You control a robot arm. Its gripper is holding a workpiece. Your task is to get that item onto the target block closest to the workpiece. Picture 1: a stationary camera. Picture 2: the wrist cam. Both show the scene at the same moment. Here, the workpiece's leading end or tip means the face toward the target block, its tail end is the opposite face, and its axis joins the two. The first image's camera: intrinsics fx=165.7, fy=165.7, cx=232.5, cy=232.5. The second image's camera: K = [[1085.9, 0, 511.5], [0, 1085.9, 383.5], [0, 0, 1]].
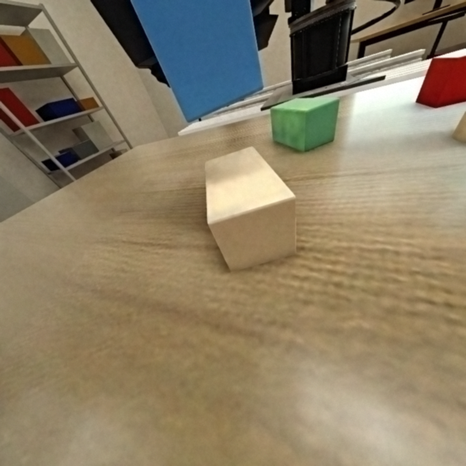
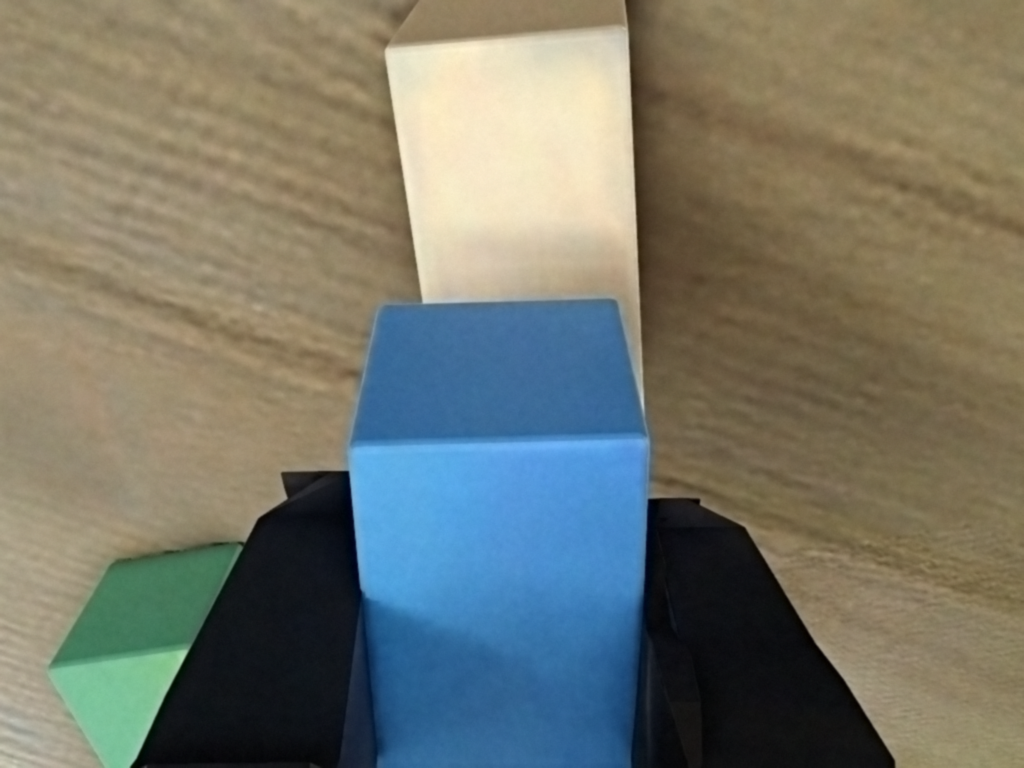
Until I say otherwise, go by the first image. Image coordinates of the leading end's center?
[221, 100]
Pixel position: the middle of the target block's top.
[236, 172]
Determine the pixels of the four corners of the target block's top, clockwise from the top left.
[204, 161], [253, 145], [298, 195], [205, 223]
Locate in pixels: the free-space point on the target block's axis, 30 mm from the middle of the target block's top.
[214, 87]
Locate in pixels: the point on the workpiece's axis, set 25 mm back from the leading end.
[195, 13]
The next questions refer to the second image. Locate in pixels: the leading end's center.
[506, 510]
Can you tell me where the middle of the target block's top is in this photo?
[526, 266]
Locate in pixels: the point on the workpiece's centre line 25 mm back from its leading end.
[508, 655]
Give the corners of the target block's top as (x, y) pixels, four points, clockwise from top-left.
[379, 44], [630, 23], [647, 451], [443, 459]
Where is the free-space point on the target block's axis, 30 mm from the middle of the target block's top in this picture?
[510, 379]
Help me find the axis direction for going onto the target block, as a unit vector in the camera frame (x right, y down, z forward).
[0.07, -0.50, 0.86]
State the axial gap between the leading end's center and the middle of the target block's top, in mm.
24.7 mm
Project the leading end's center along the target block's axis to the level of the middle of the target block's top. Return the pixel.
[518, 406]
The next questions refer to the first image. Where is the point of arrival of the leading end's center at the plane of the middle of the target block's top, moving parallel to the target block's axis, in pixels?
[235, 156]
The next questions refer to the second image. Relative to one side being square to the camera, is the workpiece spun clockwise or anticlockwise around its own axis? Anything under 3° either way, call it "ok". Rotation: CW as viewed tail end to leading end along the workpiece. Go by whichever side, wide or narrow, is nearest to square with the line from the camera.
ok
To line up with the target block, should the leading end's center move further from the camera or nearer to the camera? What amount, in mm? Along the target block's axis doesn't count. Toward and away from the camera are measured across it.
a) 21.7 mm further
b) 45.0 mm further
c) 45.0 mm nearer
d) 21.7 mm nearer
d
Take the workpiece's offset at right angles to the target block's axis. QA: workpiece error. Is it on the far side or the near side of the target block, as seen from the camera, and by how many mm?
Far side, 21.7 mm
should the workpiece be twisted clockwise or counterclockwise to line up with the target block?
counterclockwise
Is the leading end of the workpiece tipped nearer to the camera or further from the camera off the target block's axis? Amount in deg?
Further, 1°
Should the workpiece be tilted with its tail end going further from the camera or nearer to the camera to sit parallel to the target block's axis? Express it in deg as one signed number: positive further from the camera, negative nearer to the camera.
1
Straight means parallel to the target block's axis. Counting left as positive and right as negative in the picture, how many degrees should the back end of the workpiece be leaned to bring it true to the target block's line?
5°
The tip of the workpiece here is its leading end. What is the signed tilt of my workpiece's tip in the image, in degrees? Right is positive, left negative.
-5°
